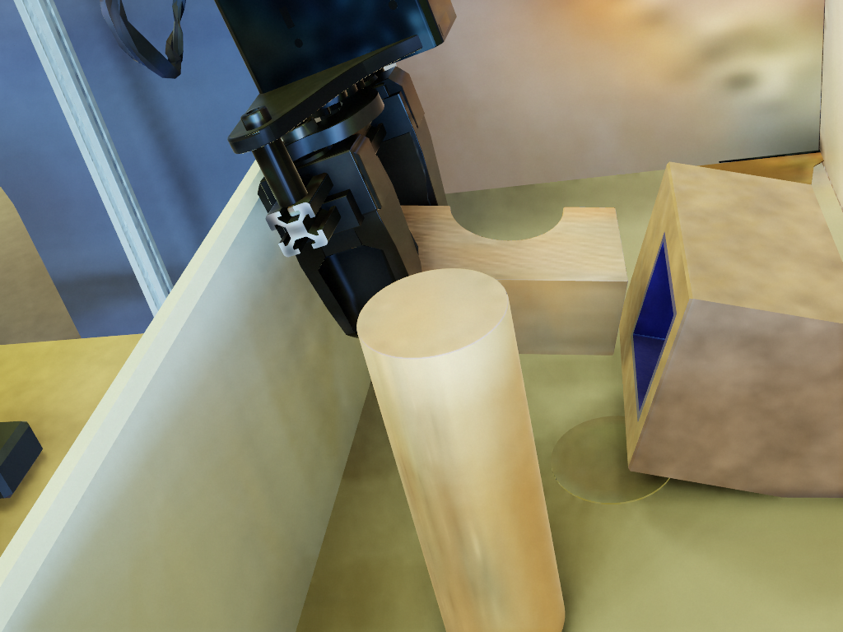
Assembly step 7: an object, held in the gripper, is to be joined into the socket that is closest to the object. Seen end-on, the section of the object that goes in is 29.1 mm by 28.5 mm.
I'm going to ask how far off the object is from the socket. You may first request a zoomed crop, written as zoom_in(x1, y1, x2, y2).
zoom_in(400, 60, 780, 440)
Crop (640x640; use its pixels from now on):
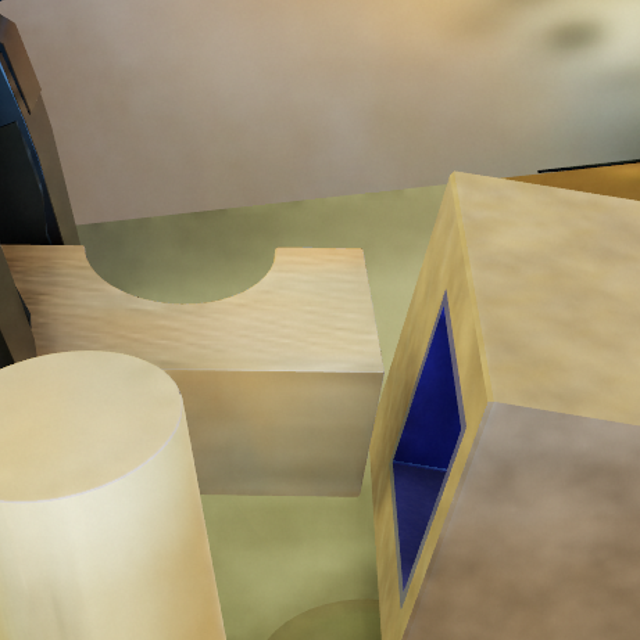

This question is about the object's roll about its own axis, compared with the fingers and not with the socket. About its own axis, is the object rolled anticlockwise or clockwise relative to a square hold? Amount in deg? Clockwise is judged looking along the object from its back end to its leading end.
16.0° clockwise

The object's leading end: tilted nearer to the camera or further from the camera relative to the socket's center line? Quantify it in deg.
0.5° further

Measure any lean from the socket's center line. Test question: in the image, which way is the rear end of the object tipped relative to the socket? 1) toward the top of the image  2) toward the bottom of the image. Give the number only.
2

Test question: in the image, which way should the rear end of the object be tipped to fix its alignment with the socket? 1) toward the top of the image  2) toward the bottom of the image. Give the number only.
1

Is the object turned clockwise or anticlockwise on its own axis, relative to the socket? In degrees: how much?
9.0° clockwise

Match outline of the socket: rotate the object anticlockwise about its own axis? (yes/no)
yes

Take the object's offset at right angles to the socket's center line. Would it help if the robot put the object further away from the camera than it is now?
No

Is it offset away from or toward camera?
Away
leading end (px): (361, 372)
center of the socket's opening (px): (423, 447)
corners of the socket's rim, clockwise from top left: (443, 305), (461, 429), (403, 592), (392, 462)
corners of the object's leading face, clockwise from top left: (363, 247), (385, 372), (359, 498), (341, 373)
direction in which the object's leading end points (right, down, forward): [1.00, 0.01, -0.03]
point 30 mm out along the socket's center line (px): (226, 414)
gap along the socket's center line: 8 mm
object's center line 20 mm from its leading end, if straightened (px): (239, 352)
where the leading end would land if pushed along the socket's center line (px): (410, 381)
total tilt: 9.0°
